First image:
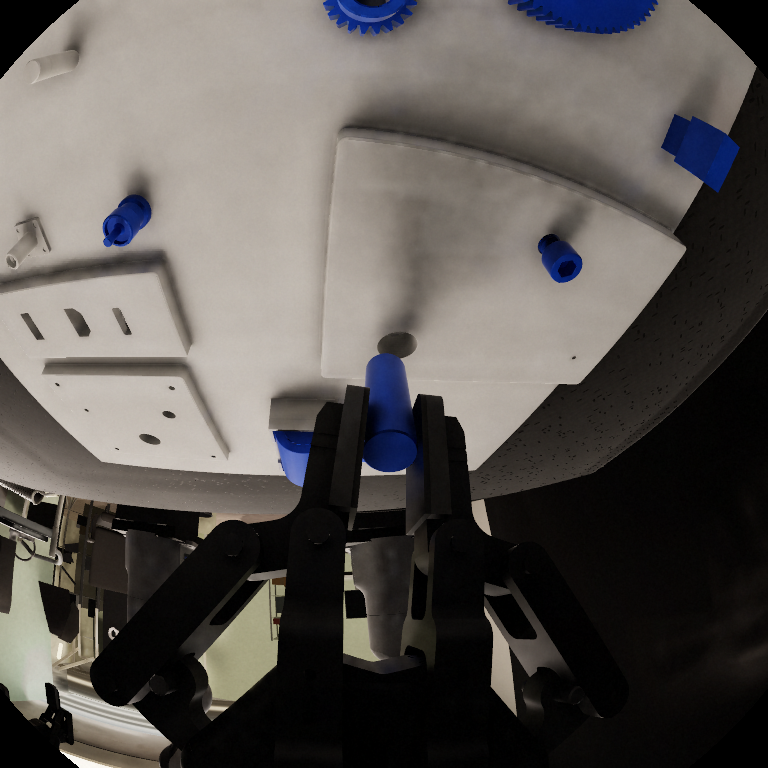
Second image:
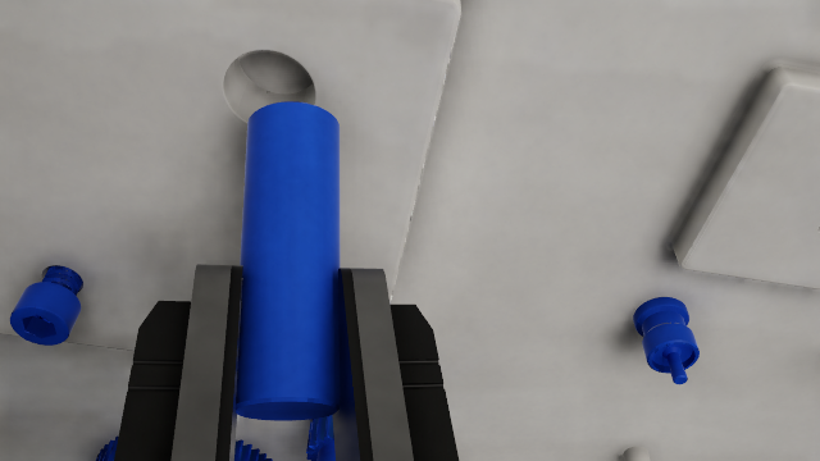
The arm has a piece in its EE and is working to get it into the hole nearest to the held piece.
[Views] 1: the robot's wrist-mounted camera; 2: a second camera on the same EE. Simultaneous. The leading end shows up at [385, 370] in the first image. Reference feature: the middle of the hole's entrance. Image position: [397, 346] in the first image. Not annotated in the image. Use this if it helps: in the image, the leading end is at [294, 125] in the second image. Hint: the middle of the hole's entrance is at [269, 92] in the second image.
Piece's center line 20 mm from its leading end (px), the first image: [387, 397]
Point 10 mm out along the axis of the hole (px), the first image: [400, 364]
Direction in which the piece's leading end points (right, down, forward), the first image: [-0.02, -0.49, 0.87]
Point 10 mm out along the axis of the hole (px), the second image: [260, 121]
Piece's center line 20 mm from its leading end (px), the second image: [291, 230]
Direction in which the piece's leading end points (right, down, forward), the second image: [-0.04, -0.91, 0.41]
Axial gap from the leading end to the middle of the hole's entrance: 11.9 mm
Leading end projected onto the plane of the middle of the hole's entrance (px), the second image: [302, 89]
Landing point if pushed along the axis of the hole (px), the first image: [382, 348]
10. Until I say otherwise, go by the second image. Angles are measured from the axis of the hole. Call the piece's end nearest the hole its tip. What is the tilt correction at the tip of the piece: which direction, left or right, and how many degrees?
Right, 11°
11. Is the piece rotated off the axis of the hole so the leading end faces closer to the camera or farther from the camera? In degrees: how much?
23° closer
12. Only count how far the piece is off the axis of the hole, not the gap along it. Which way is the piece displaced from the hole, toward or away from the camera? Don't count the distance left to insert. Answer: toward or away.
toward
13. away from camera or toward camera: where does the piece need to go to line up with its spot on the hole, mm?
away from camera, 2.5 mm
